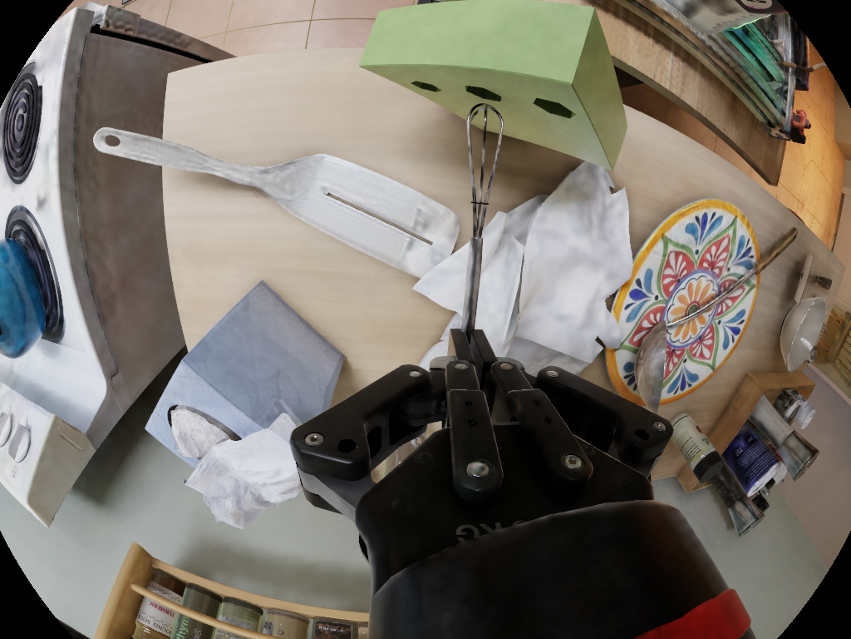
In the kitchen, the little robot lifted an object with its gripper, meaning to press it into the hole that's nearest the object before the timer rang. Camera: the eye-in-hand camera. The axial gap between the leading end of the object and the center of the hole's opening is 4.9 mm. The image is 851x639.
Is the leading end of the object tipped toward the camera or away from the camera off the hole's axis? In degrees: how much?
4° away
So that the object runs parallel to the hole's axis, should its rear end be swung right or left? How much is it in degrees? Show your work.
Leading end at (486, 103)
50 mm back along its center line: (479, 207)
If it were straight, that would be at (453, 201)
The difference has a component of 26.3 px right
At about 2.16 px/mm, that's 26.3 / 2.16 = 12.2 mm
Its rear end leans asin(12.2 / 50) = 14° that way, so its leading end points left
Answer: 14° left
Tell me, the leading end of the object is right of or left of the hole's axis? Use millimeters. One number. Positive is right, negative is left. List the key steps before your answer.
Leading end at (486, 103), hole at (483, 93)
Gap along the axis ≈ 4.9 mm
Pushed straight in, it lands at (489, 94)
Its miss has a component of 6.1 px right
Scale that way ≈ 2.19 px/mm
Offset = 6.1 / 2.19 = 2.8 mm
Answer: 2.8
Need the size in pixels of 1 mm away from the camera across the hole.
0.5
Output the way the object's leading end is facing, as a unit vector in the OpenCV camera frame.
[0.06, -0.93, -0.36]
